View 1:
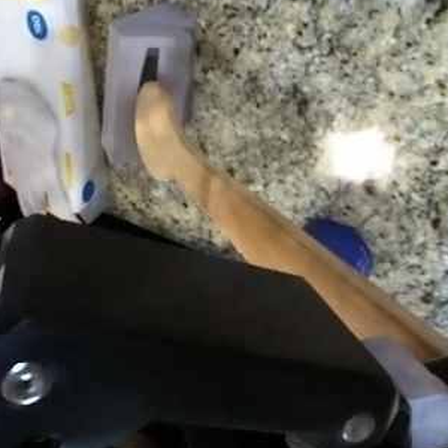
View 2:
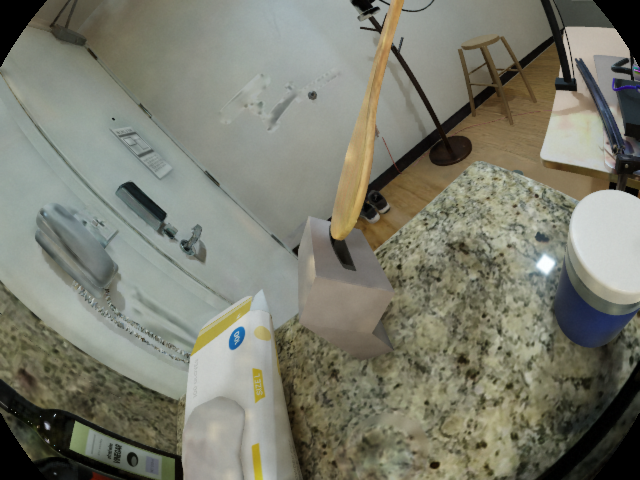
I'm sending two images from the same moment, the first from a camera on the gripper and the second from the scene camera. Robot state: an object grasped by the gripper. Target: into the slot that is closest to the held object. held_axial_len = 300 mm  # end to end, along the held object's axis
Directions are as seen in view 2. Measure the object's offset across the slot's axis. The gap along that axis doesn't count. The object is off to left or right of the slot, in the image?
Left

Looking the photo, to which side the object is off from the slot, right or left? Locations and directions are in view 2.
Left

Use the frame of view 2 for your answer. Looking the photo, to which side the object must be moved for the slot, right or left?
Right

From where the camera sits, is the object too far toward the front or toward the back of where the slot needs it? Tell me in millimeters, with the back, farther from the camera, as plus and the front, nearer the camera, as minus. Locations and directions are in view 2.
-11.9 mm

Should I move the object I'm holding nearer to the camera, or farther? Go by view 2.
I should move it farther.

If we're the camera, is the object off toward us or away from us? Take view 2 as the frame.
toward us

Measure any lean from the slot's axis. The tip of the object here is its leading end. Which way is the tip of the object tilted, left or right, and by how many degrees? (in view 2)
Right, 3.6 degrees

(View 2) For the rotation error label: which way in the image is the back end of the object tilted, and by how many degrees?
Left, 3.6°

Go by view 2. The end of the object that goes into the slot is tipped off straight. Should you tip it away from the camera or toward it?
away
